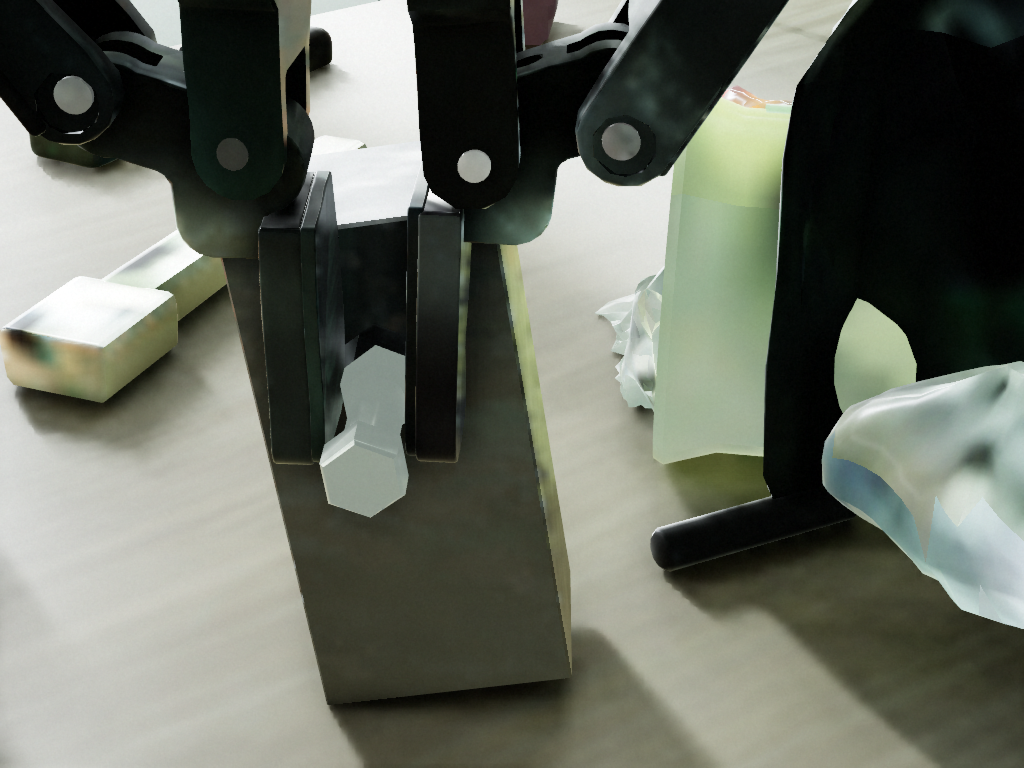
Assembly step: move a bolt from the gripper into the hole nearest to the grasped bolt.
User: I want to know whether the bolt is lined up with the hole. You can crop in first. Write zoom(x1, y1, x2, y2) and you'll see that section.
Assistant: zoom(270, 270, 500, 500)
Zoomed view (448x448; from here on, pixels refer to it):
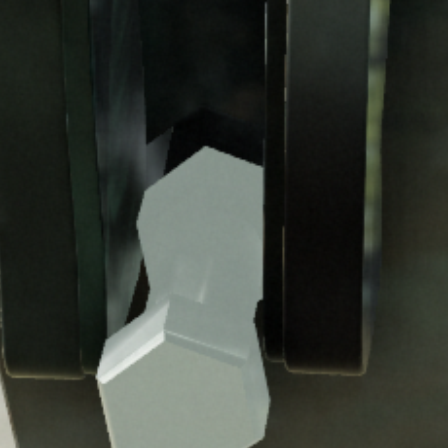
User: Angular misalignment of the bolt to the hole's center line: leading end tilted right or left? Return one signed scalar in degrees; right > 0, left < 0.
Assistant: 1
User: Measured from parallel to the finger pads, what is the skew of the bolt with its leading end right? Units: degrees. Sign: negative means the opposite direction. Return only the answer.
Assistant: 0
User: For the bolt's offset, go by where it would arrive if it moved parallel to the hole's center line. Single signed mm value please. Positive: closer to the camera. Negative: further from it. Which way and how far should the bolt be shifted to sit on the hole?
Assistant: 2
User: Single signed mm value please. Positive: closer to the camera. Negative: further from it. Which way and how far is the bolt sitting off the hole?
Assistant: -2
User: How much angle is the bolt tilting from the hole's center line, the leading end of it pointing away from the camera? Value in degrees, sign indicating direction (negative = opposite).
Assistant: 1
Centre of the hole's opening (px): (217, 182)
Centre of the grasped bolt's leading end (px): (221, 215)
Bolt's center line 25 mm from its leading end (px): (186, 377)
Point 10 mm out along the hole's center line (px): (206, 244)
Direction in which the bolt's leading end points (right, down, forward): [0.03, -0.44, 0.90]
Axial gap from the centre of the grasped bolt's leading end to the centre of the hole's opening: 1 mm
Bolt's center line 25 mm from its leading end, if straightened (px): (192, 382)
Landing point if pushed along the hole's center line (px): (222, 206)
